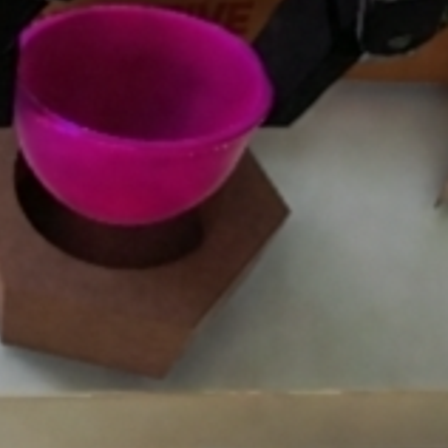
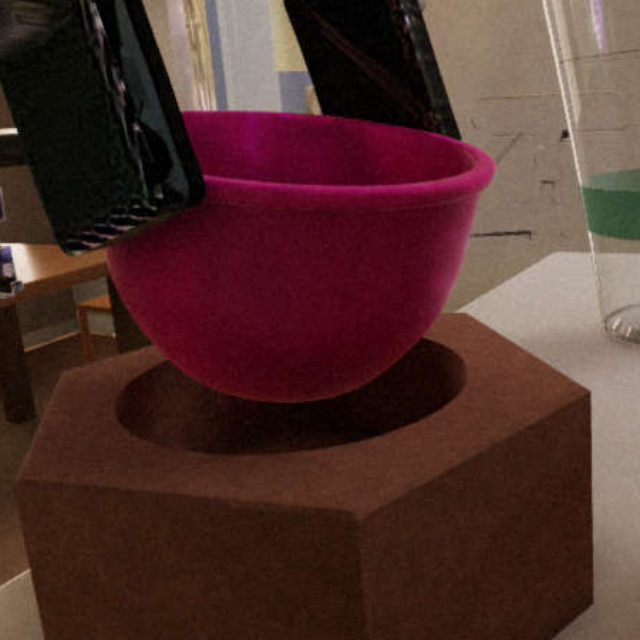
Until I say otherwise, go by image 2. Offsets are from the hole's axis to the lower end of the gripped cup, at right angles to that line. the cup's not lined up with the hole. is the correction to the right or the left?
to the right
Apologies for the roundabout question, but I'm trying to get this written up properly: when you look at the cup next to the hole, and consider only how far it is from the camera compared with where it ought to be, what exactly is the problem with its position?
It's too far from the camera
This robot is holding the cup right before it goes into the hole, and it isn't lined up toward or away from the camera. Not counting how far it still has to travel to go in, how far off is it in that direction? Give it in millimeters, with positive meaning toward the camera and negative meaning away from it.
-3 mm
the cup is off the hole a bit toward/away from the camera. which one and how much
away, 3 mm
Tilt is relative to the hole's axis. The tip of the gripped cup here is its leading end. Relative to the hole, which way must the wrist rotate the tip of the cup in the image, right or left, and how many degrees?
Right, 9 degrees
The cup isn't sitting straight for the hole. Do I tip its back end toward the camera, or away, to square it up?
Away
